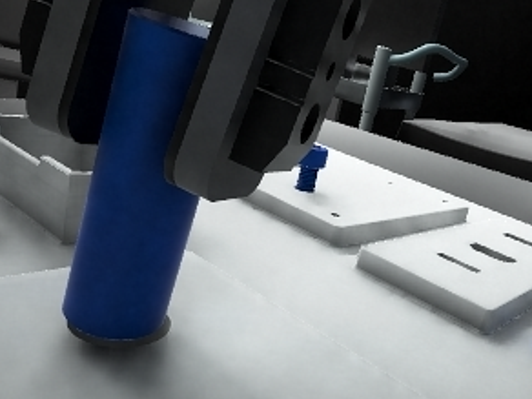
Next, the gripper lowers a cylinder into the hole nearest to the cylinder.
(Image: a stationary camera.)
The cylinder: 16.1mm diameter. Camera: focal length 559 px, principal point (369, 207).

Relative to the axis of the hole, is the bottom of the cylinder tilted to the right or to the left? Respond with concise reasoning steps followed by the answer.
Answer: Bottom at (115, 313)
30 mm back along its center line: (157, 149)
If it were straight, that would be at (139, 141)
The difference has a component of 18.6 px to the right
At about 6.98 px/mm, that's 18.6 / 6.98 = 2.7 mm
Its top leans asin(2.7 / 30) = 5° that way, so its bottom points to the left
Final answer: left
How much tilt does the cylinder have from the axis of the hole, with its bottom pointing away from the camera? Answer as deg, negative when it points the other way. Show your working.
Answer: If it were straight, the cylinder would be seen about 61° from end-on
It's seen about 56° from end-on
Its top leans 61 - 56 = 5° nearer to the camera, so its bottom points further from the camera
Final answer: 5
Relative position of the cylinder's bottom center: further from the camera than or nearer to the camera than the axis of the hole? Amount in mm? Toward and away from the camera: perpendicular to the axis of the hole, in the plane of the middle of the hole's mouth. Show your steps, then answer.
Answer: Bottom at (115, 313), hole at (121, 321)
Gap along the axis ≈ 3.4 mm
Pushed straight in, it lands at (112, 330)
Its miss has a component of 10.1 px nearer to the camera
Scale that way ≈ 2.95 px/mm
Offset = 10.1 / 2.95 = 3.4 mm
Final answer: nearer, 3.4 mm
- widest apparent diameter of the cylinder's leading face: 103 px
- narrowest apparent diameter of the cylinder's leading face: 54 px
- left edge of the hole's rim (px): (67, 318)
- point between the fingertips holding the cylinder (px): (167, 116)
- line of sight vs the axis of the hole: 61°
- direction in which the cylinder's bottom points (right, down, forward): [-0.35, 0.89, 0.29]
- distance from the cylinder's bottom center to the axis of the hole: 3.6 mm
